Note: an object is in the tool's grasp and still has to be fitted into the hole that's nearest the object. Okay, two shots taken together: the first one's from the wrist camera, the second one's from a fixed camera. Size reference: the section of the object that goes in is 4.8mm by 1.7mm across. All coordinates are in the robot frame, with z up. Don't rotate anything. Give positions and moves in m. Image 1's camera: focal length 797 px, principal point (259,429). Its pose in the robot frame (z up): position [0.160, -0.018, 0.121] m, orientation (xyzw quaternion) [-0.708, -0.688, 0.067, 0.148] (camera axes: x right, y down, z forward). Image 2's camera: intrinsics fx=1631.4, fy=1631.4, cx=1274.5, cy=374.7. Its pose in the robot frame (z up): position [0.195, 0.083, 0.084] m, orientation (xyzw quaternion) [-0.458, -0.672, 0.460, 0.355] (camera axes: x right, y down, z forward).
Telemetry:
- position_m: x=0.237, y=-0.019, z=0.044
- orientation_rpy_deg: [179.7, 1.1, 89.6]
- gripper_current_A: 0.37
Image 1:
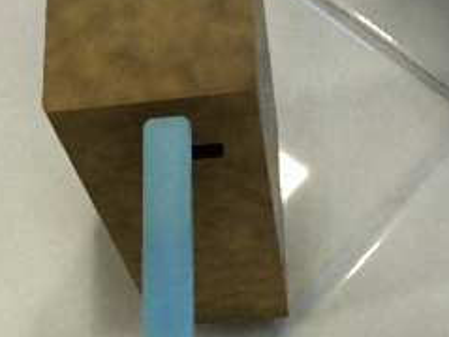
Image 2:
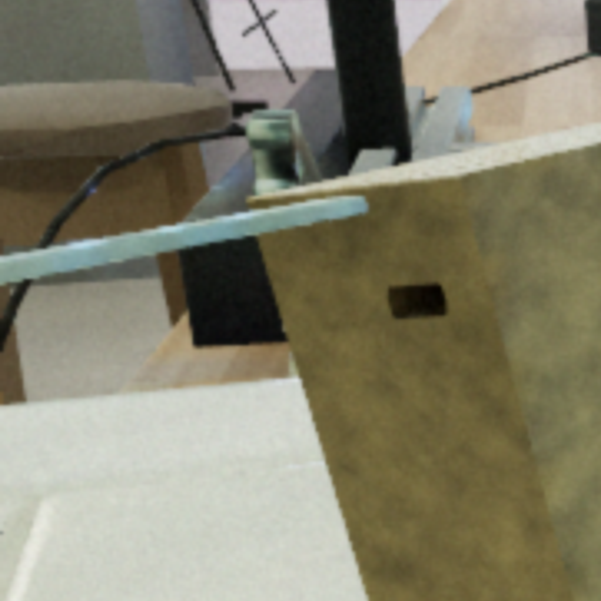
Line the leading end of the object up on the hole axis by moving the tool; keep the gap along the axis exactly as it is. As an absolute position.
x=0.237, y=-0.016, z=0.037

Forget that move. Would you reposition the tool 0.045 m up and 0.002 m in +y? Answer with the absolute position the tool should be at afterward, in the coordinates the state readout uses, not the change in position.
x=0.237, y=-0.017, z=0.089
